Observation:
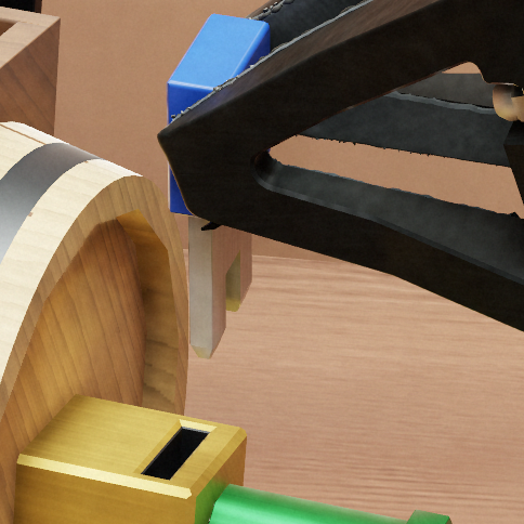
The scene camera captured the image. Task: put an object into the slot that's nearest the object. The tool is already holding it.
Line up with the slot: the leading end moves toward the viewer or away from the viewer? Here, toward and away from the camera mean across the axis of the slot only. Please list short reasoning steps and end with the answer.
Leading end at (221, 328), slot at (175, 449)
Gap along the axis ≈ 23.5 mm
Pushed straight in, it lands at (211, 462)
Its miss has a component of 10.7 px toward the viewer
Scale that way ≈ 2.66 px/mm
Offset = 10.7 / 2.66 = 4.0 mm
Answer: away
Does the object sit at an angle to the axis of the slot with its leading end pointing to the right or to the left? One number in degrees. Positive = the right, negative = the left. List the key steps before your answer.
Leading end at (221, 328)
50 mm back along its center line: (218, 54)
If it were straight, that would be at (243, 28)
The difference has a component of 23.3 px to the left
At about 6.59 px/mm, that's 23.3 / 6.59 = 3.5 mm
Its top leans asin(3.5 / 50) = 4° that way, so its leading end points to the right
Answer: 4
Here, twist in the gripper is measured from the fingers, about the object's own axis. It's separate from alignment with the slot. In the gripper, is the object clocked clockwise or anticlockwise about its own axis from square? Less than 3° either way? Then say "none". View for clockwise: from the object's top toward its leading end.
none
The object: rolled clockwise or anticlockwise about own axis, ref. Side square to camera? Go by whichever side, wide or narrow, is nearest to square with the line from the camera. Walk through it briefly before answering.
Across its leading end, its midline runs from (212, 326) to (230, 329)
Square to the camera, that would run from (211, 328) to (230, 328)
So it's rolled about 18° clockwise
Answer: clockwise
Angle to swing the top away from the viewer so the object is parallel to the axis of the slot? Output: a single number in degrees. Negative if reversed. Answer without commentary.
11
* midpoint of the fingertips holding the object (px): (205, 122)
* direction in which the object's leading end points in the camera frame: [0.00, 0.83, 0.56]
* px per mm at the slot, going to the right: 6.2
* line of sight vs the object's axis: 56°
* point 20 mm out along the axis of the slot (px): (183, 335)
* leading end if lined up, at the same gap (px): (184, 315)
